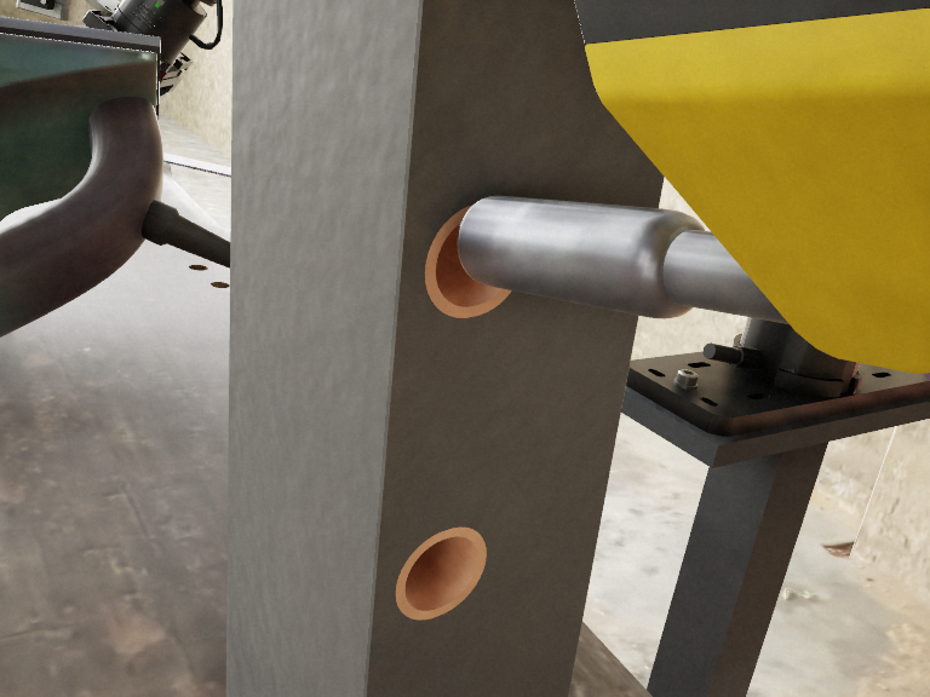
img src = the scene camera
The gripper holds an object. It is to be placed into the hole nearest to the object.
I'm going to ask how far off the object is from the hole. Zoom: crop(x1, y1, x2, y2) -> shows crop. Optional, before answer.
crop(280, 60, 660, 440)
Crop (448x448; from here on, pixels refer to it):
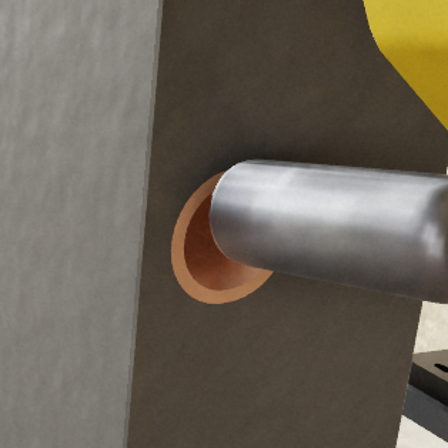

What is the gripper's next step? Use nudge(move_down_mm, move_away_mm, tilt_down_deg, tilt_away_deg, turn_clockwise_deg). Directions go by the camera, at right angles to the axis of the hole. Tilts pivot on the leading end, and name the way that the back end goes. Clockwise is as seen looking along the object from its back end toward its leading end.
nudge(3.7, 1.7, 12, 4, 0)
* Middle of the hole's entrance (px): [233, 236]
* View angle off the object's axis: 39 degrees
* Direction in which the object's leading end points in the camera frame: [-0.61, -0.17, 0.77]
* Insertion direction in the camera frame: [-0.58, -0.38, 0.73]
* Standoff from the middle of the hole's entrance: 2.2 mm
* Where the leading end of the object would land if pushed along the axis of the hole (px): [238, 207]
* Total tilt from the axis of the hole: 13 degrees
